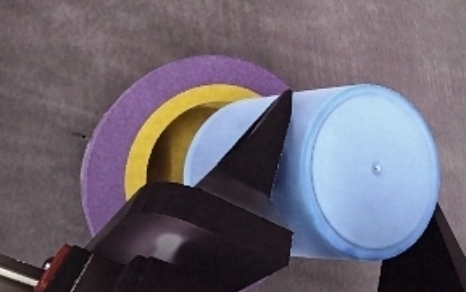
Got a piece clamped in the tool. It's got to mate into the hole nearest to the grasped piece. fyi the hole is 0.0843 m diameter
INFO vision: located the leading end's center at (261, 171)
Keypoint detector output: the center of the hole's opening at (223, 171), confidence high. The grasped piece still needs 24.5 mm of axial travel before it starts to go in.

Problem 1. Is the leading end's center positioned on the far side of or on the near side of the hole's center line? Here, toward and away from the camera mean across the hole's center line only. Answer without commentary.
far side
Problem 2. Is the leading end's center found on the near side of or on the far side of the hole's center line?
far side
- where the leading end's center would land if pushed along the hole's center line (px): (245, 170)
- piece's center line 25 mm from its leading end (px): (279, 171)
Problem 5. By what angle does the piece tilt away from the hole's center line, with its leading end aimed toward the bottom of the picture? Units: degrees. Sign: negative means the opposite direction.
2
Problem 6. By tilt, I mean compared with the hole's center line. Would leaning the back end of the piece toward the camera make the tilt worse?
Yes
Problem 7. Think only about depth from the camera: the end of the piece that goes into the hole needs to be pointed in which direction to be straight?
Toward the camera
